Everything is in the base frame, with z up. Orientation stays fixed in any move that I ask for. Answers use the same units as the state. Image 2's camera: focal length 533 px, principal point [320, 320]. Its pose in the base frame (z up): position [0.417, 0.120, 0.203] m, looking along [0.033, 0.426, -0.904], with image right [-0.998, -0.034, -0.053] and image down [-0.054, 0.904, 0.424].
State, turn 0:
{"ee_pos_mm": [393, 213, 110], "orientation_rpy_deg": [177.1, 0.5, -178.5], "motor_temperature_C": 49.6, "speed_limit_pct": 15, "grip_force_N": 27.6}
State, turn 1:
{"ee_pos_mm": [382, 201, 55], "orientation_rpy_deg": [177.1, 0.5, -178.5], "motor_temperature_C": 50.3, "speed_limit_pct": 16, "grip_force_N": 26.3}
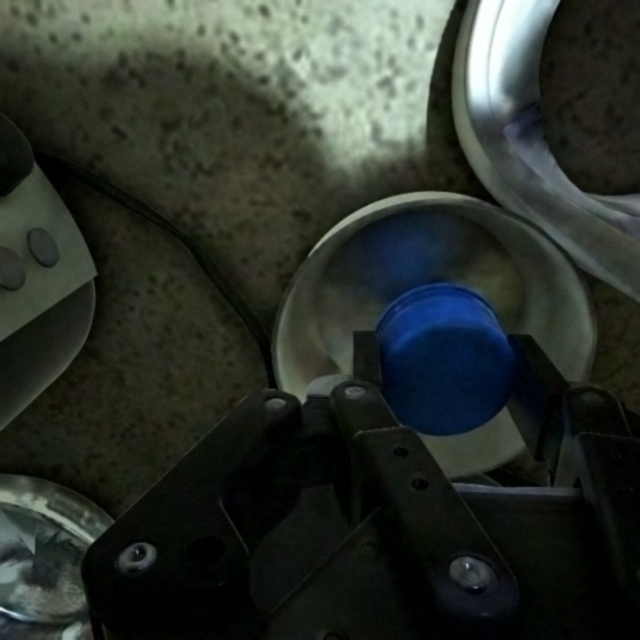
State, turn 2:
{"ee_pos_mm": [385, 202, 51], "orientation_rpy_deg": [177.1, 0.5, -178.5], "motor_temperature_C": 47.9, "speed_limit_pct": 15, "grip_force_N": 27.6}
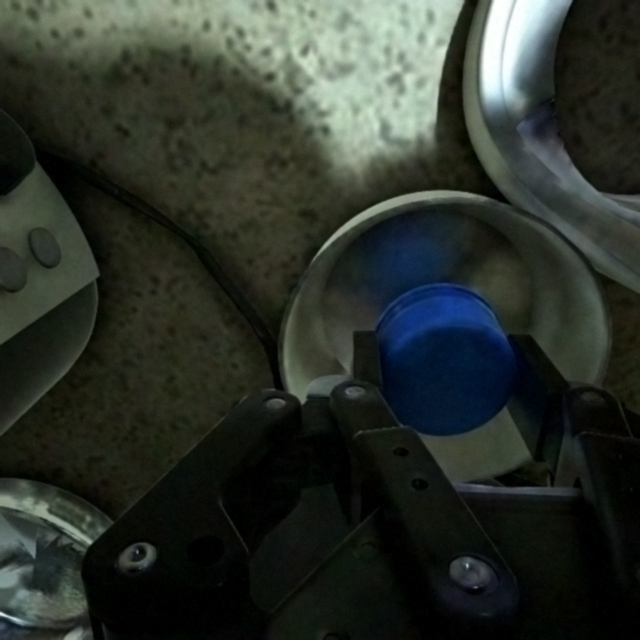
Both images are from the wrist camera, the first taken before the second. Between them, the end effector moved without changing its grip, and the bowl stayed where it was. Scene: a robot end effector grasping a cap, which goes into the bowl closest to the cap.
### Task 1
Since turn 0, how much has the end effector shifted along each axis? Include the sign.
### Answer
[-8, -11, -59]
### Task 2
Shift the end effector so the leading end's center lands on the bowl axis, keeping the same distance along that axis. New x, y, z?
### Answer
[382, 210, 51]
